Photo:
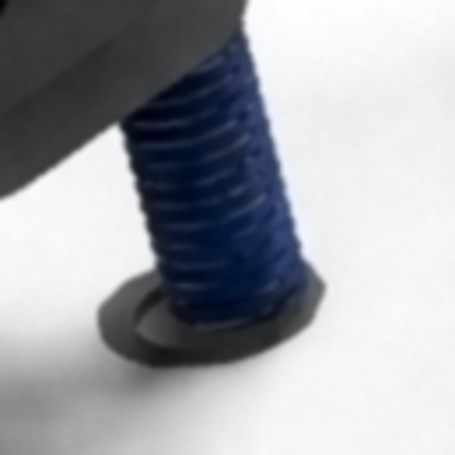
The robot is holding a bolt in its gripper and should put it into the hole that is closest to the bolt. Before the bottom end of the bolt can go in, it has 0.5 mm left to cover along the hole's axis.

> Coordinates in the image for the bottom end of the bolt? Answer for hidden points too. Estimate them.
x=238, y=296
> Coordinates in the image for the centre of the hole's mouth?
x=210, y=306
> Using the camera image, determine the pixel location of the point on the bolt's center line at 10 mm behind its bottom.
x=198, y=143
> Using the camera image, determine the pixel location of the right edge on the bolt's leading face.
x=310, y=278
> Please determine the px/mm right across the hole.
17.9
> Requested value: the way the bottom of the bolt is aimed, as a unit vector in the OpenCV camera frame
[0.26, 0.85, 0.46]
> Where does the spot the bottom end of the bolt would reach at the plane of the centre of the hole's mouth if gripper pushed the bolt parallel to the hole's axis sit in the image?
x=240, y=303
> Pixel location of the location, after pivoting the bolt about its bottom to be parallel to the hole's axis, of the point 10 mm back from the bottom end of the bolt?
x=206, y=142
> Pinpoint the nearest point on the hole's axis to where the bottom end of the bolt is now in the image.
x=209, y=299
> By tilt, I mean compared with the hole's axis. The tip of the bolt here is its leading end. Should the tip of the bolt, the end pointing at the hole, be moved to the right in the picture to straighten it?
No
